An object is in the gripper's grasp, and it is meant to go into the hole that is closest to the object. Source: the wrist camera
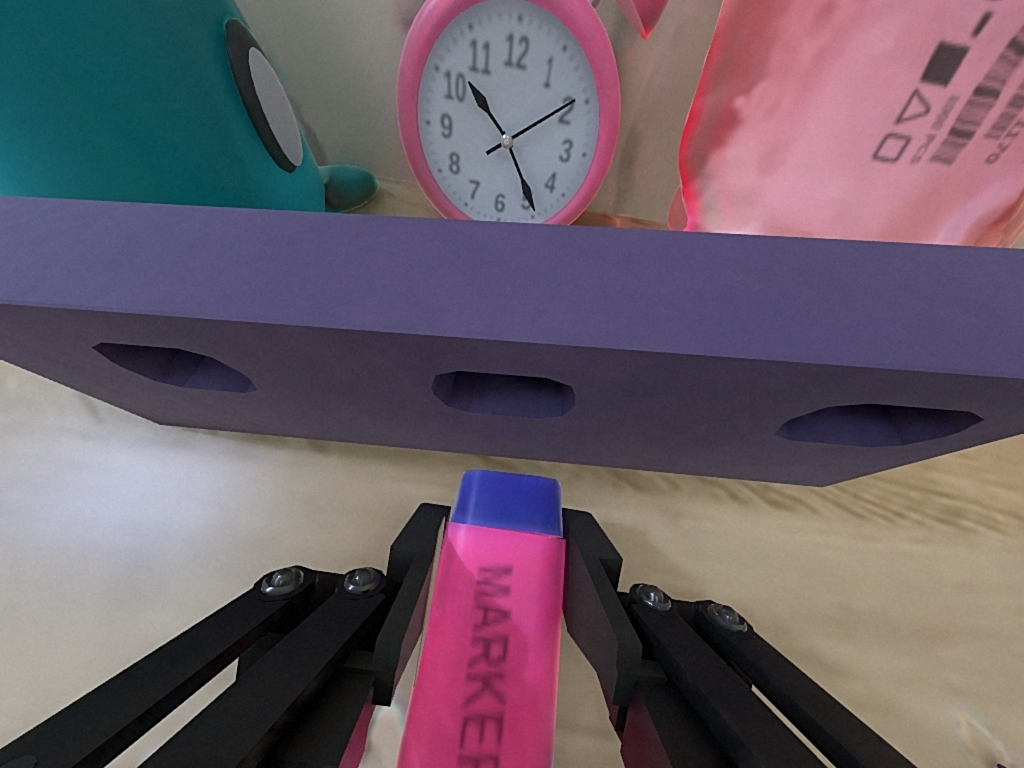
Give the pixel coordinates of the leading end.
[511, 478]

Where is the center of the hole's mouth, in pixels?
[503, 397]

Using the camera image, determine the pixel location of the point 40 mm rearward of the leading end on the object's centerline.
[486, 709]

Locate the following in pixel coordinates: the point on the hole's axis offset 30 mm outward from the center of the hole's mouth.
[481, 568]

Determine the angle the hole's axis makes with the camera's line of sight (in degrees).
62 degrees

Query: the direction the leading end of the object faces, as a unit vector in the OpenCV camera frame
[0.11, -0.88, 0.46]

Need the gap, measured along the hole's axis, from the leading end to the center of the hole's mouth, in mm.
11.3 mm

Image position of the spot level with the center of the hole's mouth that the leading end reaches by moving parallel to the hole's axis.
[515, 433]

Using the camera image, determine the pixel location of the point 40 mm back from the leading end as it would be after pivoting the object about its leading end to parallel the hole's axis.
[488, 715]

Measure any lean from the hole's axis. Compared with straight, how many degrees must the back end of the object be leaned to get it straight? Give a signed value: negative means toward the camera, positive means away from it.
-3°

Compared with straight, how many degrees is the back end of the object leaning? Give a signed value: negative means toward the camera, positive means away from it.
+3°

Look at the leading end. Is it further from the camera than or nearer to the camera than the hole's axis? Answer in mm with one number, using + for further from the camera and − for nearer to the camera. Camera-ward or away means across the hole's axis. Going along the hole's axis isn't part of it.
18.8

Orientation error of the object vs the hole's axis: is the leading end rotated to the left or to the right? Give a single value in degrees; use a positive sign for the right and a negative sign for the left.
1

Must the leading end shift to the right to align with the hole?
no
